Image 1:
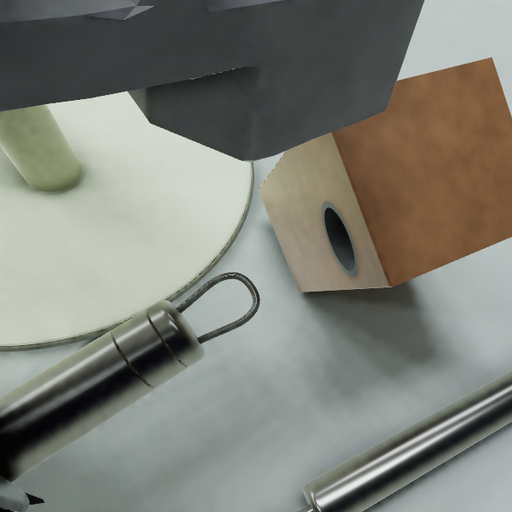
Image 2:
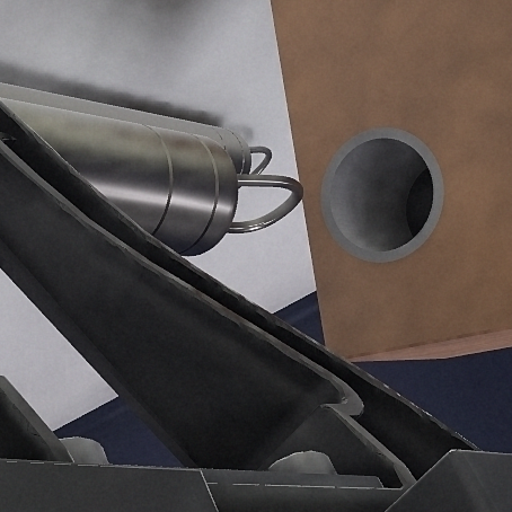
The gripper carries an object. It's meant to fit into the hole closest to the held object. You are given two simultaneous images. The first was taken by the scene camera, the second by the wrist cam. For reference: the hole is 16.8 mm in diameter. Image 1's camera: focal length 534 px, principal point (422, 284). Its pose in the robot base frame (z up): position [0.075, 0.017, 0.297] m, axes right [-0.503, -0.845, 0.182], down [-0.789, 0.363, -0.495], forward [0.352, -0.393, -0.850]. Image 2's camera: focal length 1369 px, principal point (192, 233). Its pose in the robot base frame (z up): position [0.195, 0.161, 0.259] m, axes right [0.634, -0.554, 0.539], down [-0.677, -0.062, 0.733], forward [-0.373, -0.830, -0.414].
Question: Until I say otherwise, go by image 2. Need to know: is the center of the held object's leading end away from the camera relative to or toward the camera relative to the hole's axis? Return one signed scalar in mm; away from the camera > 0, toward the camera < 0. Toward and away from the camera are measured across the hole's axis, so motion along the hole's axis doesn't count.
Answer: 1

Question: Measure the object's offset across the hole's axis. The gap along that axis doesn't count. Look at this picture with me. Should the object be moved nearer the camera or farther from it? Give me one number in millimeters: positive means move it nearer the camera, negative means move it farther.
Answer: +1 mm

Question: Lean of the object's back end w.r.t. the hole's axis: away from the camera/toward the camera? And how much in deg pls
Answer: away, 13°
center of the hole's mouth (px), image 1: (339, 240)
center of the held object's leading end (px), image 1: (254, 284)
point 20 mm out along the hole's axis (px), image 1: (261, 268)
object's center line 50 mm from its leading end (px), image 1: (33, 422)
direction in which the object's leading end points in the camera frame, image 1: [0.78, -0.55, 0.29]
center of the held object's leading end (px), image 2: (288, 209)
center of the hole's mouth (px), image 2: (380, 194)
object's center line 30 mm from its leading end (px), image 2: (118, 184)
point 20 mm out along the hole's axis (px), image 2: (315, 182)
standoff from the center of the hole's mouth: 23 mm
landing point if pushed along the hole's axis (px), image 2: (366, 221)
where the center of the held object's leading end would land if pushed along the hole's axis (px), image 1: (347, 249)
